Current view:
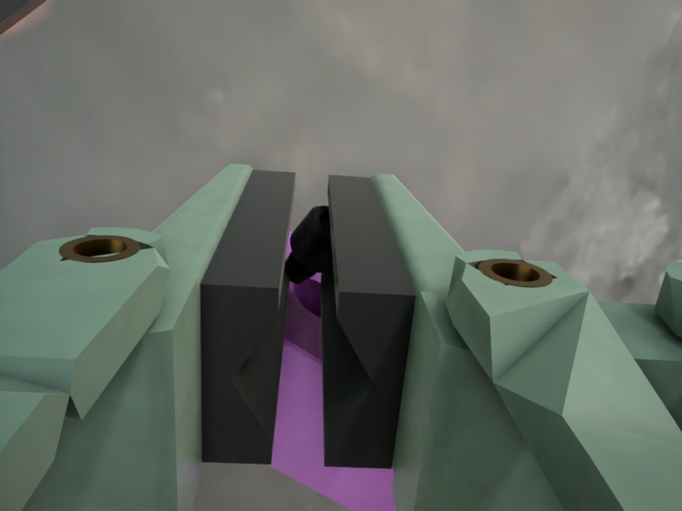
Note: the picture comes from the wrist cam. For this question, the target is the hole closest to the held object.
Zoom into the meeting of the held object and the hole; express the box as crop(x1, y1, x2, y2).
crop(190, 170, 370, 350)
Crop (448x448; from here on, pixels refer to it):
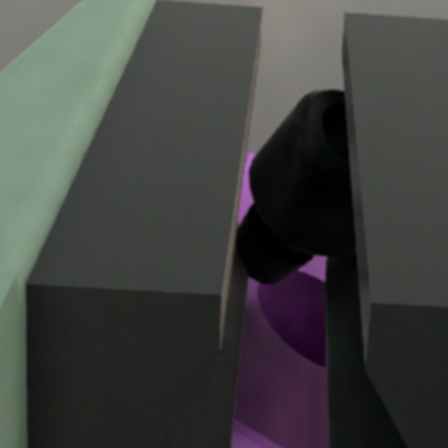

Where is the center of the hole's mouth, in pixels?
[316, 319]

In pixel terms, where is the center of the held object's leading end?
[257, 260]

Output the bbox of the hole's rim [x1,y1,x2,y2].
[257, 268, 373, 372]

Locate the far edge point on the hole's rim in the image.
[336, 290]

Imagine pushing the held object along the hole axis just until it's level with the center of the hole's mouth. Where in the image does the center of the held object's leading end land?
[234, 289]

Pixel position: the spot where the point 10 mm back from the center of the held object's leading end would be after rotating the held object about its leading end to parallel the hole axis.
[331, 163]

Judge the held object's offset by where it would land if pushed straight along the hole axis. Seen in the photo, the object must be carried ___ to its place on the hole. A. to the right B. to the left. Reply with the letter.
A

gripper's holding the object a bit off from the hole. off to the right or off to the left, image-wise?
to the left

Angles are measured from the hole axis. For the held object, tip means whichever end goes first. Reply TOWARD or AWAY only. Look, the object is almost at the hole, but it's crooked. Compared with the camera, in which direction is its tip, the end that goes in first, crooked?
AWAY

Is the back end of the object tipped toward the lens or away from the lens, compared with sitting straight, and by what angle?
Toward the lens, 9°

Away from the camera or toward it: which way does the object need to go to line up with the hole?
away
